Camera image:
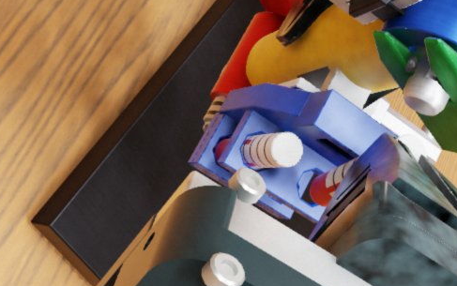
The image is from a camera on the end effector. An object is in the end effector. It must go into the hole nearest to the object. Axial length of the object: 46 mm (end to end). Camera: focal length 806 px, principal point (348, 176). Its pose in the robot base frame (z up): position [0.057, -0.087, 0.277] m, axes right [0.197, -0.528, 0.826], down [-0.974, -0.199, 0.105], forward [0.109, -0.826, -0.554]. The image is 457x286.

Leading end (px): (320, 193)
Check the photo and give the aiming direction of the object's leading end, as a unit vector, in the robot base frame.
[-0.21, -0.49, -0.84]
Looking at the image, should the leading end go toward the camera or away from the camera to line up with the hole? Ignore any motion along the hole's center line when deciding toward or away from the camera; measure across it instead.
Away
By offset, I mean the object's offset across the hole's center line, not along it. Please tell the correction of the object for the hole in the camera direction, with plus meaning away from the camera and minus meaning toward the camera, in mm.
+2.6 mm
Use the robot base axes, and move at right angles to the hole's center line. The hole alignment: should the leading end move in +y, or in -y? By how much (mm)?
-y, 2.0 mm
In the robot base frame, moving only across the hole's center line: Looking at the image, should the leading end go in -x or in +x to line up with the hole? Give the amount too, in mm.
+x, 2.0 mm
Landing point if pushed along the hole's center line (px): (305, 192)
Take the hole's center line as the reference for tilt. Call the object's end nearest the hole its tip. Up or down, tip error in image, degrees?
Down 13°
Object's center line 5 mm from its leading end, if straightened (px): (328, 193)
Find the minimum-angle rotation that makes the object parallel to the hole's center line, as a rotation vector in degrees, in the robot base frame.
[3, -11, 6]
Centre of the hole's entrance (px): (314, 187)
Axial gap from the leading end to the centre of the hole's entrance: 9.0 mm
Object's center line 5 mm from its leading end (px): (328, 189)
